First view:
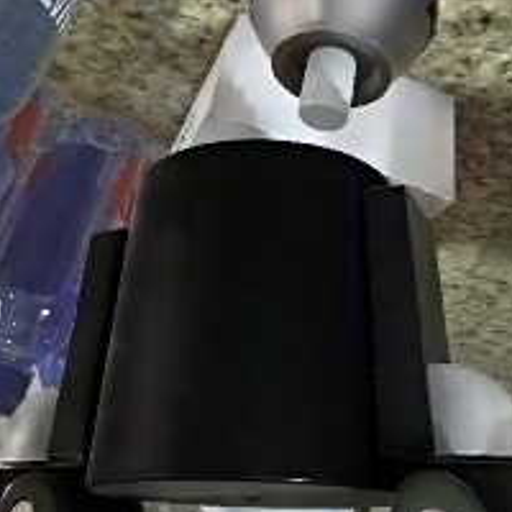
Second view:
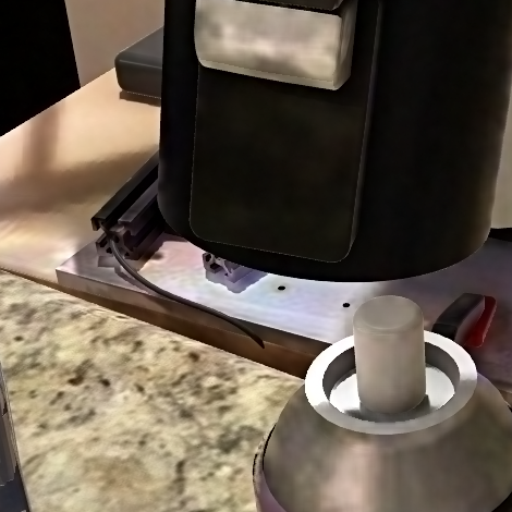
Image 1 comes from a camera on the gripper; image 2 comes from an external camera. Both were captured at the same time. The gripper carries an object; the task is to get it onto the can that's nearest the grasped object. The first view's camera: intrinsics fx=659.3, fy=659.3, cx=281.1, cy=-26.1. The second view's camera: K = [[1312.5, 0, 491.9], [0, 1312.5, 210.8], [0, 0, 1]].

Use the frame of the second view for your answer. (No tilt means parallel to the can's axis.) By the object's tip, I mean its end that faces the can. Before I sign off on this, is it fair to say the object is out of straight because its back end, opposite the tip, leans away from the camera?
Yes
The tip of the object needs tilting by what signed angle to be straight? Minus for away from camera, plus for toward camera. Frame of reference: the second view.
-5°
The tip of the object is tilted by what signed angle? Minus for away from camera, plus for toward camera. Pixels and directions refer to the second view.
+5°
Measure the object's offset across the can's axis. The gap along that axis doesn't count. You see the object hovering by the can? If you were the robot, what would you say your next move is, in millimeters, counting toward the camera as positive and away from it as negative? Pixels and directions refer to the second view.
-4 mm
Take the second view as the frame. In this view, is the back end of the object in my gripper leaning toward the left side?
No
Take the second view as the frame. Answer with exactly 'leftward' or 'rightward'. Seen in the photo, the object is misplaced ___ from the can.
leftward
